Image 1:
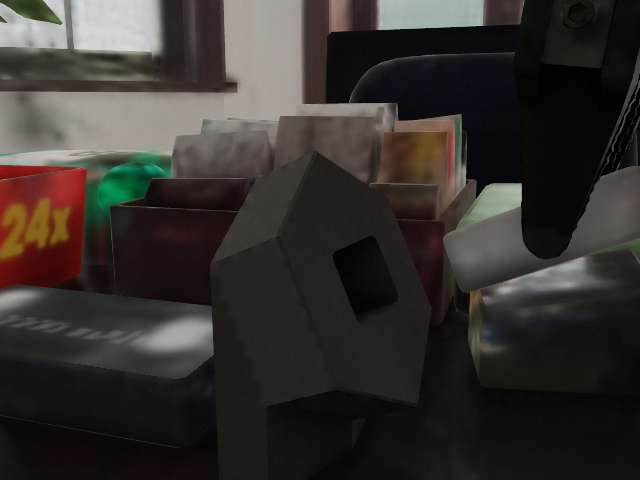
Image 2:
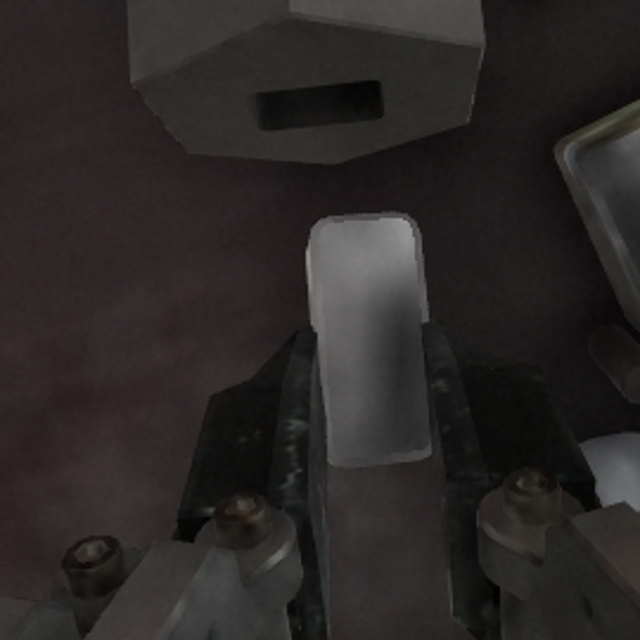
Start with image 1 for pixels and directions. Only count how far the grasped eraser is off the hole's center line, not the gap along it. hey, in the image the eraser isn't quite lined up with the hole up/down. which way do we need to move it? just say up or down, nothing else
up
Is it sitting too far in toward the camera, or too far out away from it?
Too far out away from it
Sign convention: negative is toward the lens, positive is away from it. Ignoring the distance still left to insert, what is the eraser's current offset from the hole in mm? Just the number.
6
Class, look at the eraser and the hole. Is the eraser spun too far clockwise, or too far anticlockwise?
clockwise
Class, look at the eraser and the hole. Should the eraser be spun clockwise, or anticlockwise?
anticlockwise
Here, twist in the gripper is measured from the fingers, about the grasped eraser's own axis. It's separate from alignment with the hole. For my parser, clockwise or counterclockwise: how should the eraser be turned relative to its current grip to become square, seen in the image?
counterclockwise
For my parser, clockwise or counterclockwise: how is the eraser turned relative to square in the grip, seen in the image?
clockwise
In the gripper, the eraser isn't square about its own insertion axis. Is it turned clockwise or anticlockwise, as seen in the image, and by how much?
clockwise, 7.7°
